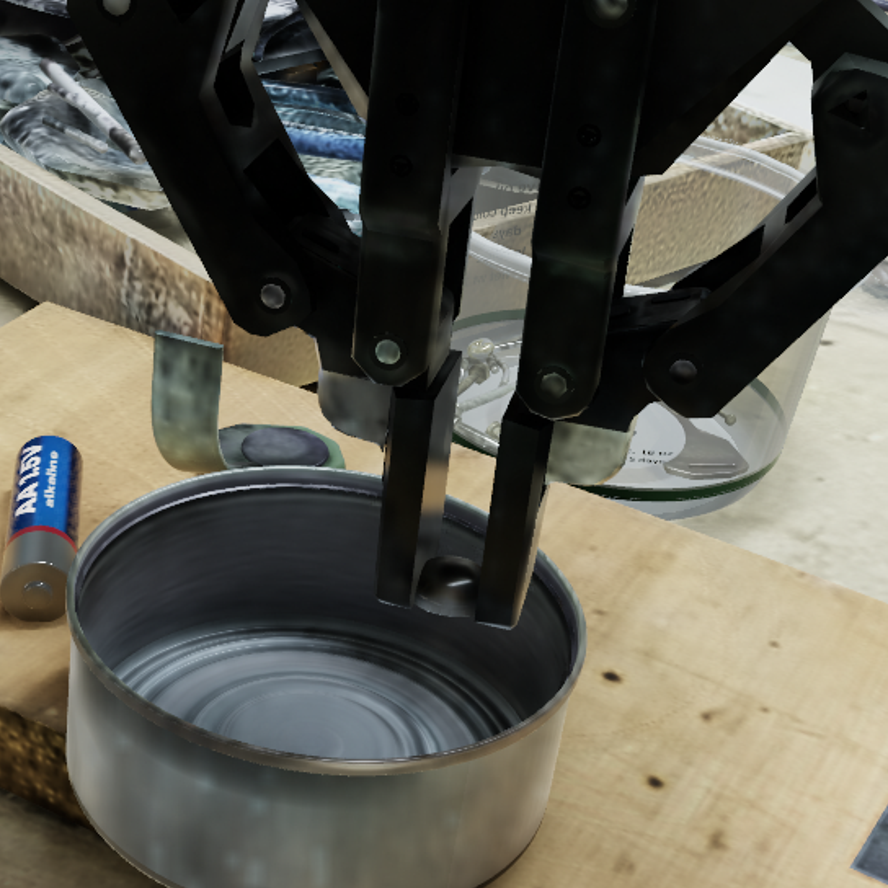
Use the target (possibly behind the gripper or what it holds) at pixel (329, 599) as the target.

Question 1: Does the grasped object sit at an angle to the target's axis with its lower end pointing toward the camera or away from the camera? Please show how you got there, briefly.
If it were straight, the grasped object would be seen about 58° from end-on
It's seen about 61° from end-on
Its upper end leans 61 - 58 = 3° away from the camera, so its lower end points toward the camera
So: Toward
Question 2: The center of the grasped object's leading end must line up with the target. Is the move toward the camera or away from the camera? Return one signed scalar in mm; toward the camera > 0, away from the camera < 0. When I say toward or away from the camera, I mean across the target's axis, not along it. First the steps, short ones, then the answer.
Lower end at (450, 595), target at (329, 599)
Gap along the axis ≈ 6.0 mm
Pushed straight in, it lands at (445, 625)
Its miss has a component of 8.5 px toward the camera
Scale that way ≈ 3.33 px/mm
Offset = 8.5 / 3.33 = 2.6 mm
So: -2.6
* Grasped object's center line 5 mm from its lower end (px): (453, 568)
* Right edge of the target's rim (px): (580, 637)
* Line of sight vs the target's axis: 57°
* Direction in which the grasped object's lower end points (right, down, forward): [-0.11, 0.90, 0.43]
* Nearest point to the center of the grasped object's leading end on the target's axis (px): (333, 569)
